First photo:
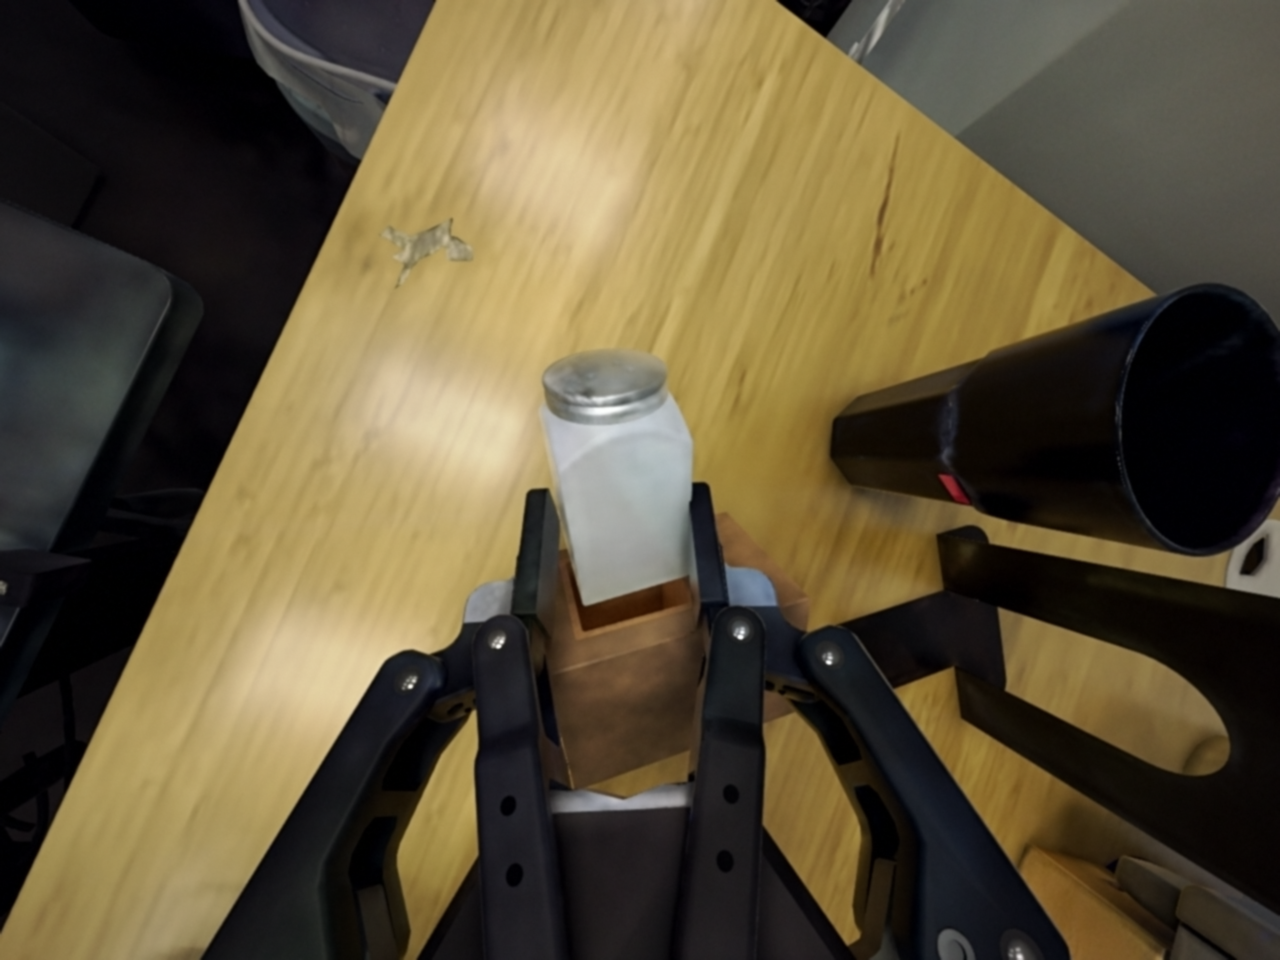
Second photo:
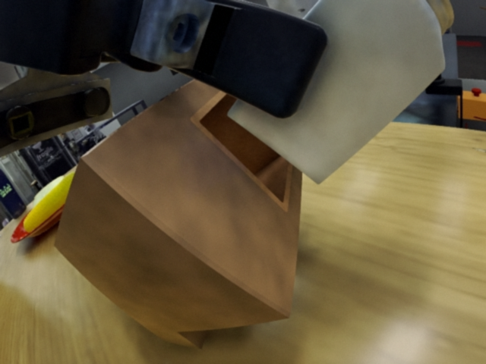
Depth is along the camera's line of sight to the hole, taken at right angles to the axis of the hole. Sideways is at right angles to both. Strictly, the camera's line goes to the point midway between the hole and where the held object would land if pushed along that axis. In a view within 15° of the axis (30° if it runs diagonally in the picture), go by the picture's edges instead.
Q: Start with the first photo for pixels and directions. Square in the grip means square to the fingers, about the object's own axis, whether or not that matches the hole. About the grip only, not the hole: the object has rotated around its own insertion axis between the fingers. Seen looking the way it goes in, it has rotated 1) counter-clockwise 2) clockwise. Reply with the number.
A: 1

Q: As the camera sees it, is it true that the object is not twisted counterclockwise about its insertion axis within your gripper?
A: No

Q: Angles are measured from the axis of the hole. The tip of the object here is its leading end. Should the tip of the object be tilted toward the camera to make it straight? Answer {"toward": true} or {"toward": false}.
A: {"toward": true}

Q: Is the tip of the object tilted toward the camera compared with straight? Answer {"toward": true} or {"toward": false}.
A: {"toward": false}

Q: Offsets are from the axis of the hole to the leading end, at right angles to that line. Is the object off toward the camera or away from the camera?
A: away from the camera

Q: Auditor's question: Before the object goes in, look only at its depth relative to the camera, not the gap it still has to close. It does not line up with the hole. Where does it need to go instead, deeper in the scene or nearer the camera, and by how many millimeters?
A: Nearer the camera, 3 mm
